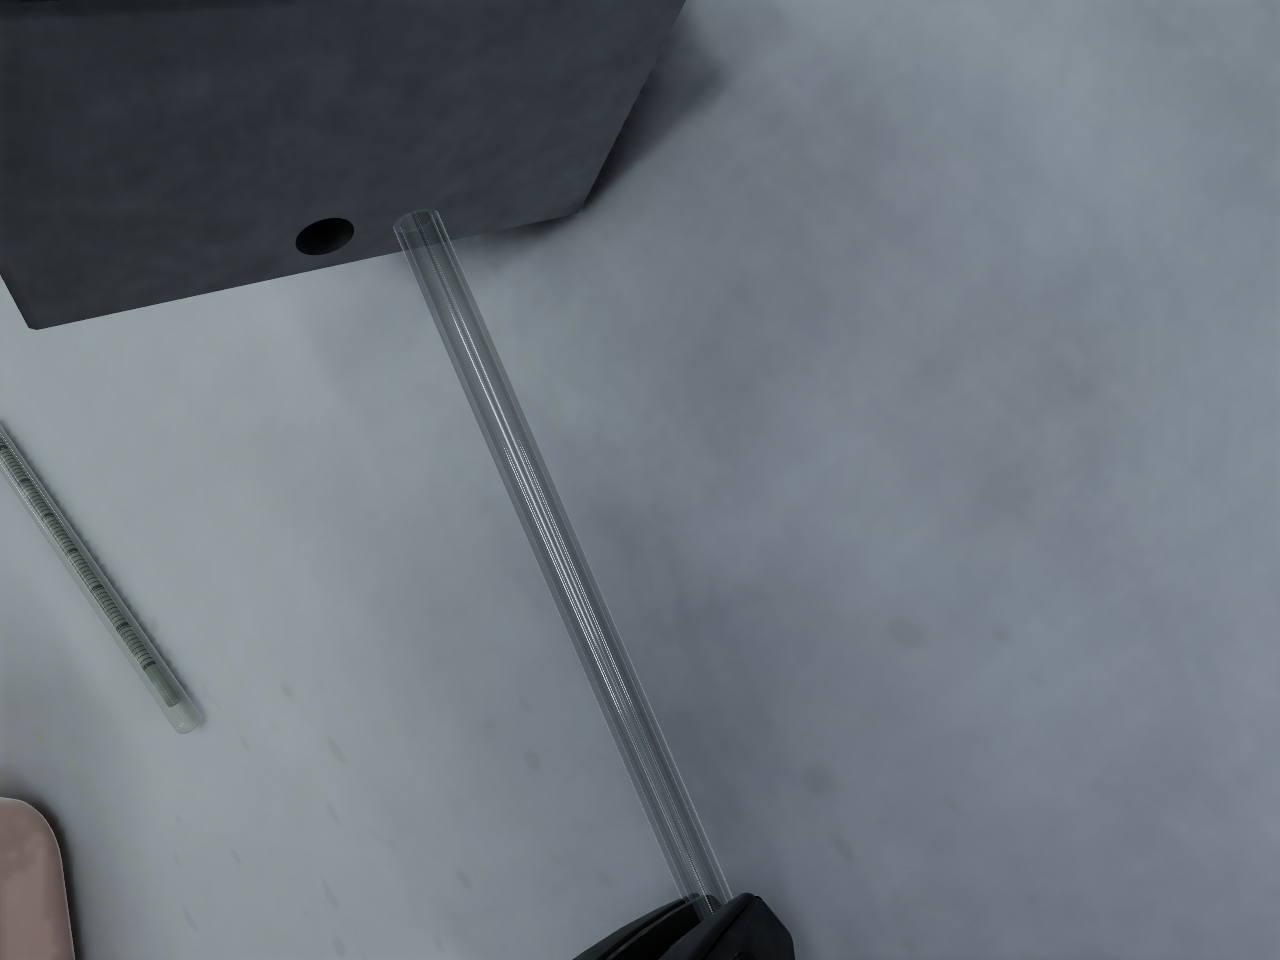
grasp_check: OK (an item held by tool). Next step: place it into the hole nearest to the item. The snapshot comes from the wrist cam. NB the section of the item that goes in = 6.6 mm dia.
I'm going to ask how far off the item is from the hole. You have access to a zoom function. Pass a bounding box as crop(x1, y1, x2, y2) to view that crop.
crop(260, 90, 590, 420)
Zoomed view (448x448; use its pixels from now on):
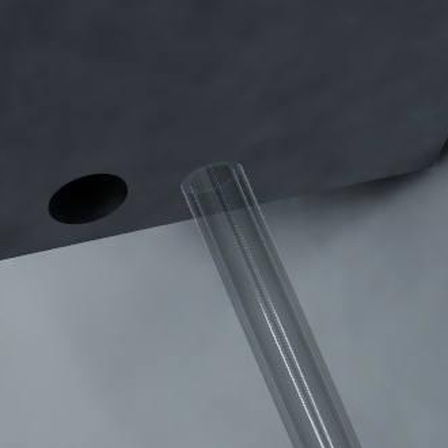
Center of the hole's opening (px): (88, 199)
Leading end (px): (211, 177)
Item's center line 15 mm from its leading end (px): (268, 309)
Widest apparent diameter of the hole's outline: 82 px
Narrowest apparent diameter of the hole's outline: 46 px
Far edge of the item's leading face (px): (216, 189)
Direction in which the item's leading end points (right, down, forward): [-0.40, -0.92, 0.02]
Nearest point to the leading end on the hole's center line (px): (99, 221)
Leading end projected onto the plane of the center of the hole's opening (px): (200, 155)

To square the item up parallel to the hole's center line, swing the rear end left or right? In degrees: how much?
3° right

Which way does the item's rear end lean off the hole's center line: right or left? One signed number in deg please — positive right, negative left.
-3

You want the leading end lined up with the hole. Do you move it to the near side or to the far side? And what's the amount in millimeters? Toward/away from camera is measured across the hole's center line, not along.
0.5 mm to the near side

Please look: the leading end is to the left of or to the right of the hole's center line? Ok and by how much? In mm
12.2 mm right

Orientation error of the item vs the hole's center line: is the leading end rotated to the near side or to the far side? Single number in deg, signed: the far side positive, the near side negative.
-8

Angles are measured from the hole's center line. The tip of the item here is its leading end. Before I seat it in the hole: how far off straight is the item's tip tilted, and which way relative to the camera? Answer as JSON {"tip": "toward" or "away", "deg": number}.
{"tip": "toward", "deg": 8}
